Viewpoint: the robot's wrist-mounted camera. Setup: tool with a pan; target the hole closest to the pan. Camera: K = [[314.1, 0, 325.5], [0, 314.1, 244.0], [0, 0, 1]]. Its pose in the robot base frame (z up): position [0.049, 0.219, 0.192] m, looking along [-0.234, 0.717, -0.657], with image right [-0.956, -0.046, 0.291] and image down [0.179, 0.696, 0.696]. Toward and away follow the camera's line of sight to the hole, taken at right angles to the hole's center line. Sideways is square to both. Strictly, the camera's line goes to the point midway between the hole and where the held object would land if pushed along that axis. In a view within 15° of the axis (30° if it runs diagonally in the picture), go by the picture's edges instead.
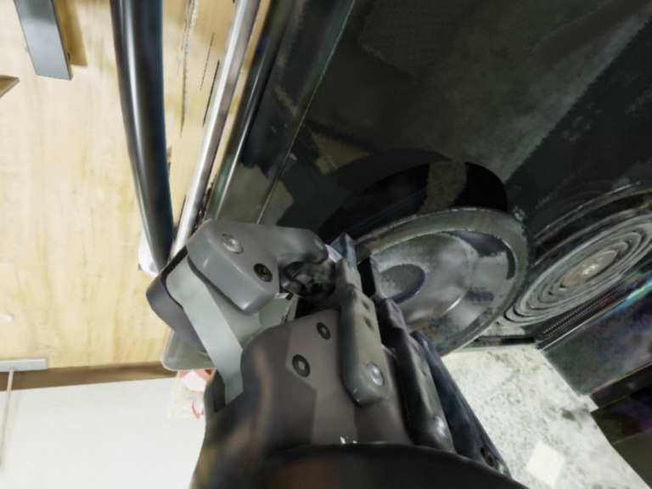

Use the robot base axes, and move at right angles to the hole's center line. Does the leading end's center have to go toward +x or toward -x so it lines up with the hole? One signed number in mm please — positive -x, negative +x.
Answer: 9.4

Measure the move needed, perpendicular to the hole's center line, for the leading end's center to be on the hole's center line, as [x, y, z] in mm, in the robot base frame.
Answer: [-9.4, -17.7, 0.0]

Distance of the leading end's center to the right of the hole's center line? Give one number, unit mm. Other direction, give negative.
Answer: -17.0

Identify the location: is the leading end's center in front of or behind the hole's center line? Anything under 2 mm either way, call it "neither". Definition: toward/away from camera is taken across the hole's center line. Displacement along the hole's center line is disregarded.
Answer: Behind

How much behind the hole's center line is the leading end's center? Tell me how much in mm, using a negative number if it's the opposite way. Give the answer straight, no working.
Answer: 10.7

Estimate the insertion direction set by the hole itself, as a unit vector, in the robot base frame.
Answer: [0.00, 0.00, -1.00]

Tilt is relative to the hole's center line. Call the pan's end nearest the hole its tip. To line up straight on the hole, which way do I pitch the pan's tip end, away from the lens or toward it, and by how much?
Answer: Toward the lens, 5°

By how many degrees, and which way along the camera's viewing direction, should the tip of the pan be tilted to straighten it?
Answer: 5° toward the camera
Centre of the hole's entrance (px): x=403, y=258
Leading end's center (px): x=392, y=282
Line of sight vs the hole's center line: 58 degrees
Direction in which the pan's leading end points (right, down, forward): [-0.23, -0.65, 0.72]
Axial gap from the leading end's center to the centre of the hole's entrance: 7.5 mm
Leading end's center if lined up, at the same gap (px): x=408, y=265
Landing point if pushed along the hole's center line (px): x=388, y=275
